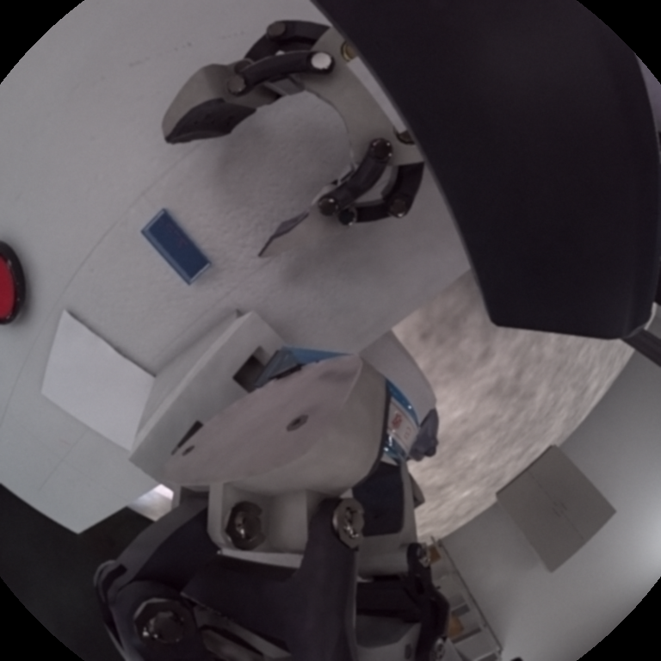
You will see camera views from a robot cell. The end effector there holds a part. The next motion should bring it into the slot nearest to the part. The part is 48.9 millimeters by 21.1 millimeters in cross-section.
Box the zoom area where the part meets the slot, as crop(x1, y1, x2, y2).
crop(200, 260, 490, 550)
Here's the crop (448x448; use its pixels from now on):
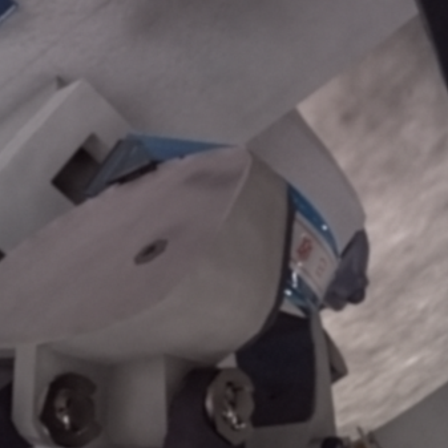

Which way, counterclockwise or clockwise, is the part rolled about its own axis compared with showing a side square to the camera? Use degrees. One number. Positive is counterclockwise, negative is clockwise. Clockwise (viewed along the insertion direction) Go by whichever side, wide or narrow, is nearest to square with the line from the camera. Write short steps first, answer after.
Across its leading end, its midline runs from (140, 236) to (172, 186)
Square to the camera, that would run from (148, 239) to (164, 182)
So it's rolled about 20° clockwise
Answer: -20

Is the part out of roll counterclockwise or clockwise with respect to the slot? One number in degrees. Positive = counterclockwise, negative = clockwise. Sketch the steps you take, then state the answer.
Across its leading end, its midline runs from (140, 236) to (172, 186)
Matched to the slot, that would run from (138, 234) to (173, 188)
So it's rolled about 4° counterclockwise
Answer: 4

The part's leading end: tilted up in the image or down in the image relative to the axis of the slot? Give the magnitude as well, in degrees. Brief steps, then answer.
Leading end at (156, 211)
50 mm back along its center line: (283, 243)
If it were straight, that would be at (272, 236)
The difference has a component of 5.8 px down in the image
At about 4.85 px/mm, that's 5.8 / 4.85 = 1.2 mm
Its back end leans asin(1.2 / 50) = 1° that way, so its leading end points up in the image
Answer: 1 degree up

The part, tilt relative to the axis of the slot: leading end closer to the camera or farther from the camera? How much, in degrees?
4 degrees closer

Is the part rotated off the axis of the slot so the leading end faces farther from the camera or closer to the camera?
Closer

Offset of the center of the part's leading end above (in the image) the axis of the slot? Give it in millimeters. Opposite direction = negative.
0.6

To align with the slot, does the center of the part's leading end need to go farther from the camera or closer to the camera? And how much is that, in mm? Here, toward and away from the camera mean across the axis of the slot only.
0.4 mm farther

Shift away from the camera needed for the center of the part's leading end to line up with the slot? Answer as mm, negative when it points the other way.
0.4
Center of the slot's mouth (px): (123, 205)
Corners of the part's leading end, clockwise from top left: (118, 138), (218, 227), (190, 273), (80, 189)
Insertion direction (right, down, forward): [-0.55, 0.09, 0.83]
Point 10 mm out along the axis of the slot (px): (135, 208)
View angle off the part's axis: 33 degrees
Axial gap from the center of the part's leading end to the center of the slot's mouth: 24.6 mm
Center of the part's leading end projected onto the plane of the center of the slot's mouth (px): (123, 203)
